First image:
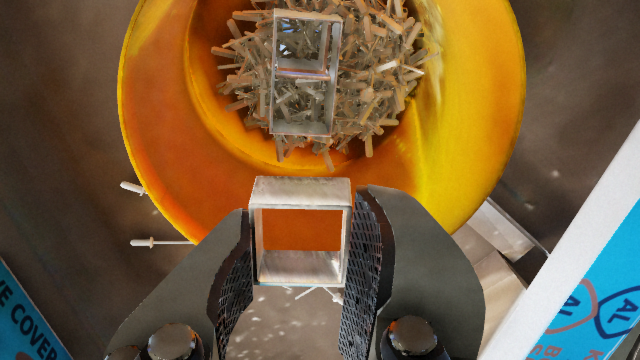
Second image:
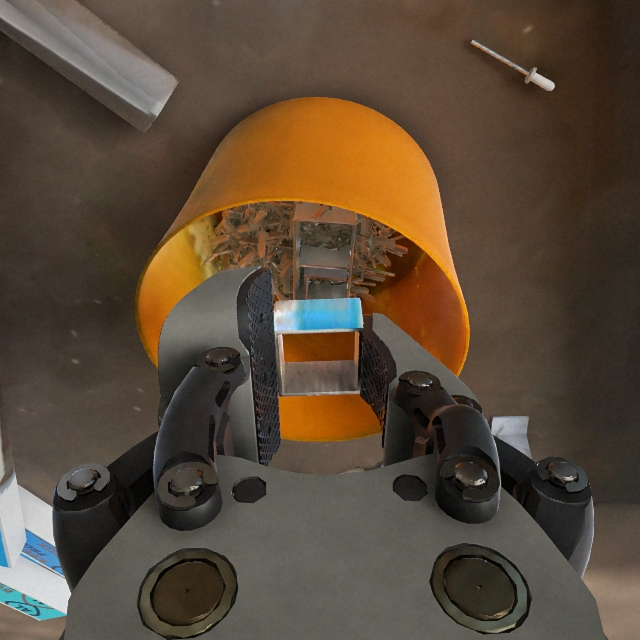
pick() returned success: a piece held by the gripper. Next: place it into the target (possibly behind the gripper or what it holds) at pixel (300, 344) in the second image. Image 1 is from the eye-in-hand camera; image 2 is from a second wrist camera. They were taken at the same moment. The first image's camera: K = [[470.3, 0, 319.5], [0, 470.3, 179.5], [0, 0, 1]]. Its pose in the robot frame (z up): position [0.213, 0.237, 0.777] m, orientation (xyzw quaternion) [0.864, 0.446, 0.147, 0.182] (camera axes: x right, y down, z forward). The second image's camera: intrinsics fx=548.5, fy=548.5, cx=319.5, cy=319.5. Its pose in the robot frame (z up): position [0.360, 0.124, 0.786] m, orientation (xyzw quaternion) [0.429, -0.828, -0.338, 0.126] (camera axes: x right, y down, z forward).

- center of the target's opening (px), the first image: [328, 124]
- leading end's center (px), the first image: [302, 217]
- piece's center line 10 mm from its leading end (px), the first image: [300, 238]
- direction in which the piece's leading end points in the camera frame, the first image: [0.01, -0.49, 0.87]
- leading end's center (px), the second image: [318, 333]
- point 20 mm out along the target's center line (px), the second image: [293, 386]
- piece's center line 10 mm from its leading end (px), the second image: [319, 355]
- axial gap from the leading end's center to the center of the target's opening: 16.6 mm
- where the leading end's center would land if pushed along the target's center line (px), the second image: [322, 299]
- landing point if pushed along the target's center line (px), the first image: [299, 189]

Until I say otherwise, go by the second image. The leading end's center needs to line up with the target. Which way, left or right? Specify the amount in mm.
5.5 mm left

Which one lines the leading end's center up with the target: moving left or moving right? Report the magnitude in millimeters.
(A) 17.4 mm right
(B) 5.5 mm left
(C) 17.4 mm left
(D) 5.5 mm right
B

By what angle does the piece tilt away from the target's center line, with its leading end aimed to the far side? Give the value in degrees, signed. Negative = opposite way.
4

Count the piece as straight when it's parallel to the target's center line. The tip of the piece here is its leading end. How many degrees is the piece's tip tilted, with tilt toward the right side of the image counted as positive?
-5°

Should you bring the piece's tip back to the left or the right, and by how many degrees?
The right, 5°

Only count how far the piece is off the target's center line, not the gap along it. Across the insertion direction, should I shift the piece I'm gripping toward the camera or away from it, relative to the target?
I should shift it away from the camera.

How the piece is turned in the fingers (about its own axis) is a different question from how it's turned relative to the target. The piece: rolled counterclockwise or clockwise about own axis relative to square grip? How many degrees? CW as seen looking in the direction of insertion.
1° counterclockwise

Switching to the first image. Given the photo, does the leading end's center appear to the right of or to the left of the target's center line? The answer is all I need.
left
